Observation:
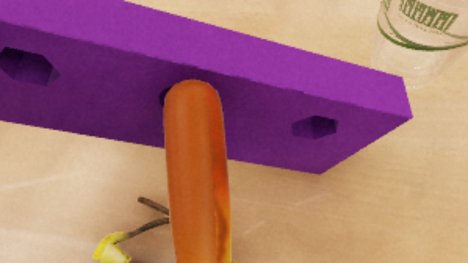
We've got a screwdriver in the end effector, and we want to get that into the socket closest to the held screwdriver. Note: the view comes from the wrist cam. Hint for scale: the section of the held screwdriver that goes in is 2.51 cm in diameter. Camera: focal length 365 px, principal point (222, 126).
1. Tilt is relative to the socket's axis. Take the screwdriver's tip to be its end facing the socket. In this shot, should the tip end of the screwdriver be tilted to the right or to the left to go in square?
It should be tilted to the right.
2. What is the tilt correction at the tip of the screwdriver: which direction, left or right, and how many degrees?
Right, 8°
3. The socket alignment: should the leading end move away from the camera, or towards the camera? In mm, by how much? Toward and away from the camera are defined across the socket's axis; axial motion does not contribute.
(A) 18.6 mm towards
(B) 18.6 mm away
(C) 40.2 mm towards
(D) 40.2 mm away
B
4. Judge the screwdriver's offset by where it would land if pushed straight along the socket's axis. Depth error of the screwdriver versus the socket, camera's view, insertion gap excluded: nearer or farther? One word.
nearer
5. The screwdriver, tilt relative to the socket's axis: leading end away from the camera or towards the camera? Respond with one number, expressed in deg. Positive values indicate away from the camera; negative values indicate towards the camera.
-16
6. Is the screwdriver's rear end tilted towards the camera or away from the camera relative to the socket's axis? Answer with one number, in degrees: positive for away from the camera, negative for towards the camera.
16
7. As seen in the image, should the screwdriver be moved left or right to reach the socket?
Left
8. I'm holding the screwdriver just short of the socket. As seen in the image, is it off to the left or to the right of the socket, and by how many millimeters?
To the right, 1.3 mm
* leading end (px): (191, 82)
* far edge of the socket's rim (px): (185, 116)
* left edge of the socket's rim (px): (158, 98)
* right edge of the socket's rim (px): (215, 104)
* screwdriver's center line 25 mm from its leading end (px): (194, 139)
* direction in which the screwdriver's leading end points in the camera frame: [-0.07, -0.98, 0.21]
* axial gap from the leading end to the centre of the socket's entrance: 1.9 mm
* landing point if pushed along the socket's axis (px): (191, 78)
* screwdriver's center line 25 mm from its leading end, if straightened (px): (187, 133)
